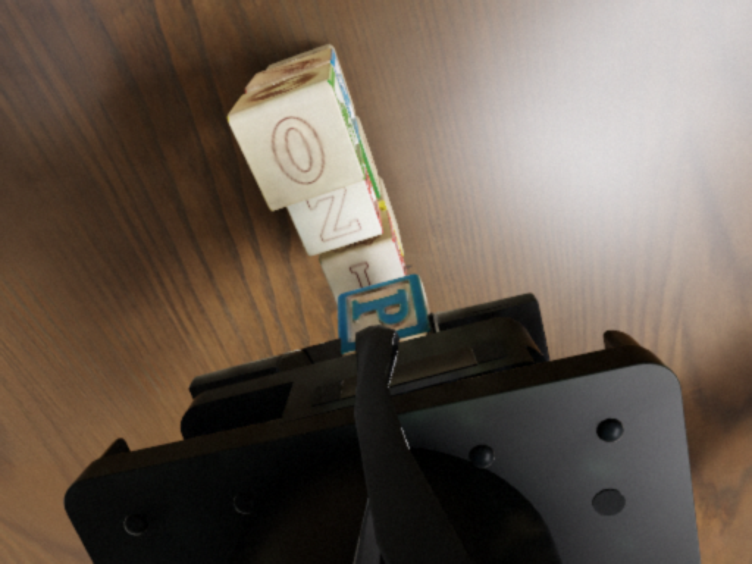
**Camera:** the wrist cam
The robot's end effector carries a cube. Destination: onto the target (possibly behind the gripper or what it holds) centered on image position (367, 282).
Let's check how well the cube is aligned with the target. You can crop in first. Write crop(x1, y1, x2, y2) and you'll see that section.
crop(260, 160, 500, 400)
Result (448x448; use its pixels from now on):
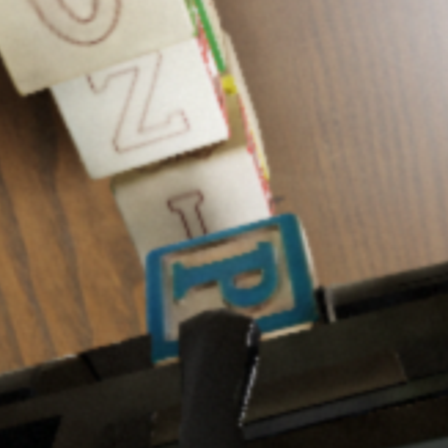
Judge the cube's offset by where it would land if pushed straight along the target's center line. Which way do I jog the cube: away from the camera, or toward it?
toward
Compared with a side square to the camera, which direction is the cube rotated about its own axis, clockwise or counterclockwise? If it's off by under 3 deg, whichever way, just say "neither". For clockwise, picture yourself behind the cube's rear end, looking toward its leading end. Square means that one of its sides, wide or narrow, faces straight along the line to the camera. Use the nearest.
counterclockwise
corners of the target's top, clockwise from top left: (109, 191), (251, 149), (286, 263), (154, 300)
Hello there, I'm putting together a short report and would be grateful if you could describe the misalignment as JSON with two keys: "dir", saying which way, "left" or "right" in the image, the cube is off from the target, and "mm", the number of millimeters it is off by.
{"dir": "right", "mm": 6.8}
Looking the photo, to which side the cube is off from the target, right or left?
Right
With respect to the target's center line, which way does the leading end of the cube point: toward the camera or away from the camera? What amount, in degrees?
8 deg toward
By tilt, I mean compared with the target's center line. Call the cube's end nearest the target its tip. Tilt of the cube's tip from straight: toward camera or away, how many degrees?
Toward, 8°
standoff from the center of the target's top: 19.7 mm
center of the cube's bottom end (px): (240, 285)
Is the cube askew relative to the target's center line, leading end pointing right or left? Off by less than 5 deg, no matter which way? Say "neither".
neither
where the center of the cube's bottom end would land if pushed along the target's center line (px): (233, 232)
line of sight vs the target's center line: 31 deg
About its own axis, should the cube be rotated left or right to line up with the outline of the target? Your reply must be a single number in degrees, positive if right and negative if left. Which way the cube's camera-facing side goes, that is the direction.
0
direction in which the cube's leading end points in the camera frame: [-0.07, -0.63, 0.77]
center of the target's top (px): (200, 228)
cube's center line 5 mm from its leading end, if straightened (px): (242, 300)
